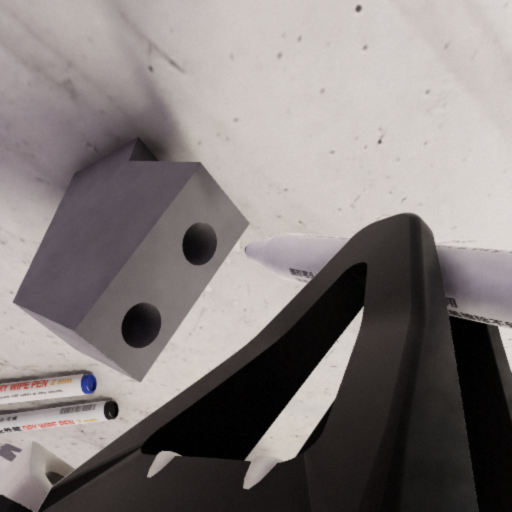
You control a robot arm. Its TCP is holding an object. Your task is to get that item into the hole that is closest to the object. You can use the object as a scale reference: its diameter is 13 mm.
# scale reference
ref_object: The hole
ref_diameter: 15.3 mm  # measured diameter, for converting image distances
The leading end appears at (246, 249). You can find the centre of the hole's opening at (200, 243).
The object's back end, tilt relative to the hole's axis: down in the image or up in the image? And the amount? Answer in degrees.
Up, 1°
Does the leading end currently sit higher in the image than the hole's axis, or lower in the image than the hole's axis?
Higher
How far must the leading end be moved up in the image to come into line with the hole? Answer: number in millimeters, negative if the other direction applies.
-1
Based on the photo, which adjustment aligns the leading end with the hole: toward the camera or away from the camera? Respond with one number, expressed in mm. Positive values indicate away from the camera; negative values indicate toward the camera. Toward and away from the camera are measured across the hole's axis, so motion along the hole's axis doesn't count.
2
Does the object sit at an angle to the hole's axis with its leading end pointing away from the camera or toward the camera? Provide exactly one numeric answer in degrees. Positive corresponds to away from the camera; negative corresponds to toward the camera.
16
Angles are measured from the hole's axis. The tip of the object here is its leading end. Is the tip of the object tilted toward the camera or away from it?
away
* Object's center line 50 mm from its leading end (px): (338, 263)
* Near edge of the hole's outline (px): (182, 240)
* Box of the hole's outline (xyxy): [182, 222, 216, 265]
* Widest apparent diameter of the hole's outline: 44 px
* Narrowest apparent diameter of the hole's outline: 34 px
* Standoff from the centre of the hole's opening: 27 mm
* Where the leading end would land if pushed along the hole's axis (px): (194, 240)
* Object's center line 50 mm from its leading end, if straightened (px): (378, 273)
